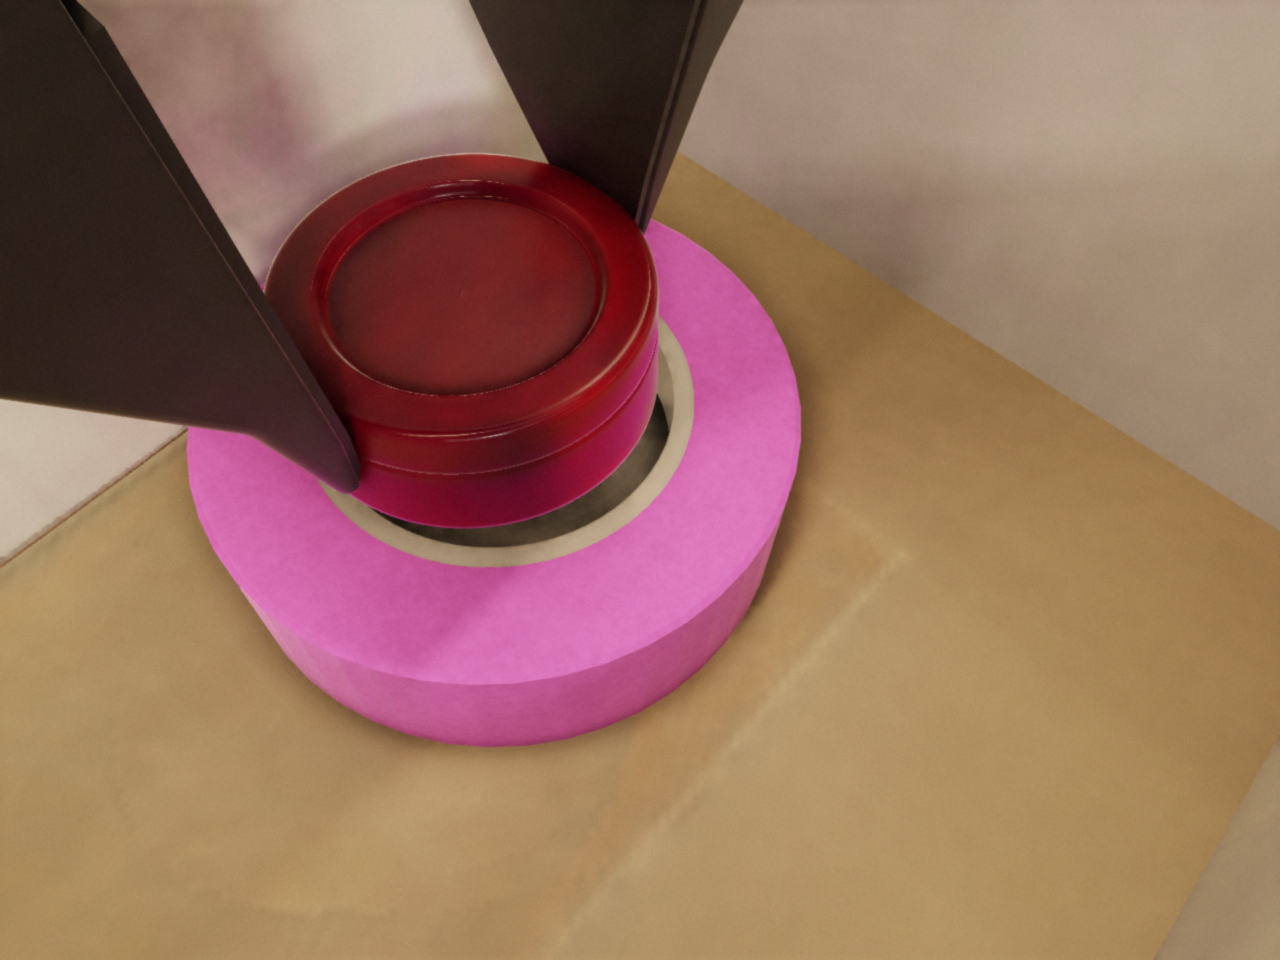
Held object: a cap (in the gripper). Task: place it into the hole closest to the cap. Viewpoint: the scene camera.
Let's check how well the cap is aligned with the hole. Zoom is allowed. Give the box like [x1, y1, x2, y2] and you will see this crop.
[60, 70, 810, 820]
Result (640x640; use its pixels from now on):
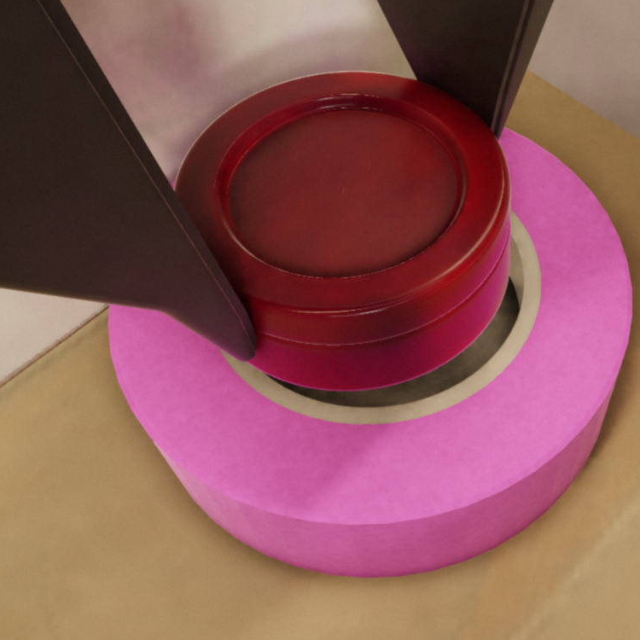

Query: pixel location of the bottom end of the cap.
(357, 260)

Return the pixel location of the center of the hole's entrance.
(376, 276)

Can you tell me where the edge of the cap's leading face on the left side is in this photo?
(202, 282)

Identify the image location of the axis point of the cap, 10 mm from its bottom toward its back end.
(349, 214)

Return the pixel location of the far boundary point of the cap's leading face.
(343, 153)

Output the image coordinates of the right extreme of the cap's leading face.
(507, 239)

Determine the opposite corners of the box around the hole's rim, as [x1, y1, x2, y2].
[224, 168, 523, 407]

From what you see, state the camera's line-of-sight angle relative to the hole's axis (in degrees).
38

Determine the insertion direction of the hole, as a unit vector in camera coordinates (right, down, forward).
[-0.04, 0.53, 0.84]

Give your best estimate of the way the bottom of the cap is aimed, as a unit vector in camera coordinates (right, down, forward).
[-0.02, 0.54, 0.84]

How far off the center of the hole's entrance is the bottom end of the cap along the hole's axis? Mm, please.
7.0 mm

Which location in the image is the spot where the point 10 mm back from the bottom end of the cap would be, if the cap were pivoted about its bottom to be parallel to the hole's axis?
(350, 214)

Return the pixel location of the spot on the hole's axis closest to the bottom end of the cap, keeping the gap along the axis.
(372, 247)

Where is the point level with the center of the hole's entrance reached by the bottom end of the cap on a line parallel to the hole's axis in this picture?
(362, 288)

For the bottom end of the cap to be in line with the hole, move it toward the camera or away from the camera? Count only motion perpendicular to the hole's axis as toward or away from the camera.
away

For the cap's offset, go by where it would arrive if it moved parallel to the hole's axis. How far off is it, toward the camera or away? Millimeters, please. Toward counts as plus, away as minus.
+2.0 mm

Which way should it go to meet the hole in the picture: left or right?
Right

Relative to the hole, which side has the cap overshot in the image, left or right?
Left

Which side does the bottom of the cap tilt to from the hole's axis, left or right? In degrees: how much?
1 deg right
